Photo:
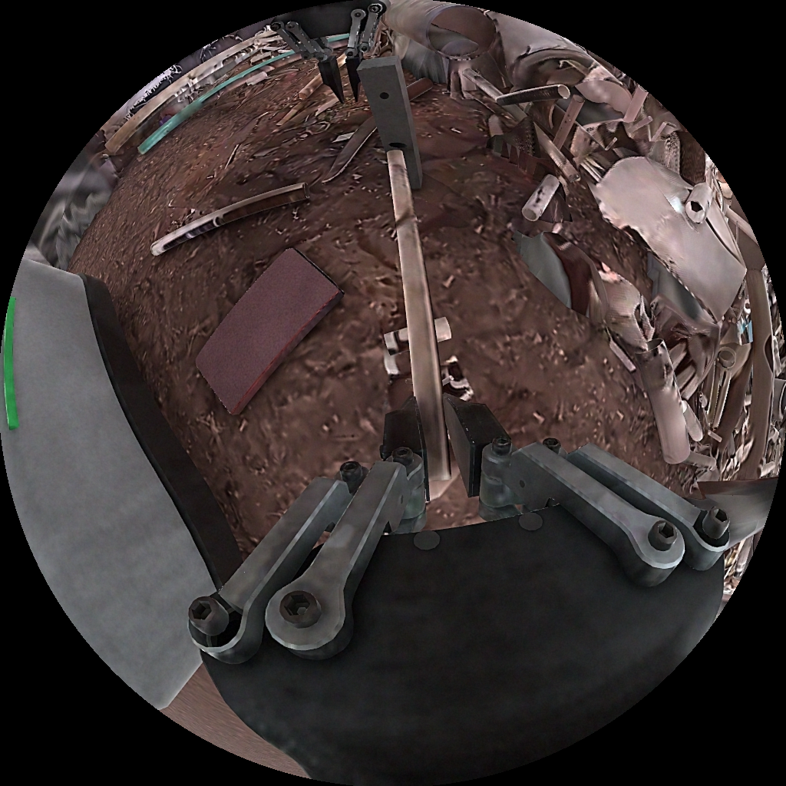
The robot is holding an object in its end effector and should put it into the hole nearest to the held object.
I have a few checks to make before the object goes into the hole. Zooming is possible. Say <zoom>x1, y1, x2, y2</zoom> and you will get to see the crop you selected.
<zoom>340, 110, 440, 210</zoom>
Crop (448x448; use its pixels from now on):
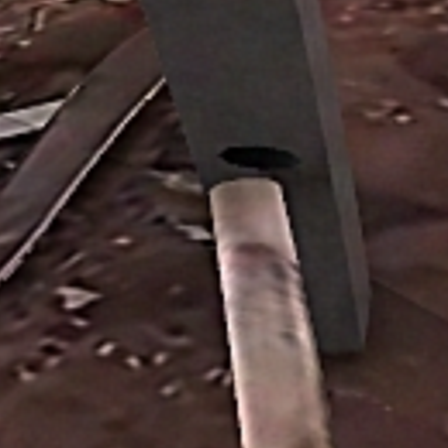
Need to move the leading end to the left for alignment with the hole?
no
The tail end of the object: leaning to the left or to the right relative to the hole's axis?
right
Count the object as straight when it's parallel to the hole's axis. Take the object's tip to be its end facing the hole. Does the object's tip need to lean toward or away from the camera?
It needs to lean toward the camera.
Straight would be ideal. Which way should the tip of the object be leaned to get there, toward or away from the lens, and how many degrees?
Toward the lens, 16°
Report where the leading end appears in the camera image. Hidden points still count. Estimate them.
(244, 187)
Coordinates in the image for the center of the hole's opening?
(259, 157)
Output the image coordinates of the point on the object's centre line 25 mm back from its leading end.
(254, 239)
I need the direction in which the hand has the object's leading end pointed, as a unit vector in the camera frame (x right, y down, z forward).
[-0.07, -0.97, 0.22]
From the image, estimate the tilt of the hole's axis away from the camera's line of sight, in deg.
39
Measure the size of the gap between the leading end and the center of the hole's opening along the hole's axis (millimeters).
11.3
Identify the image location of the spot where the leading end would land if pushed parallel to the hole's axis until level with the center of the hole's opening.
(251, 156)
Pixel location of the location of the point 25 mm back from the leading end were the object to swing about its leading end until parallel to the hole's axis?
(227, 262)
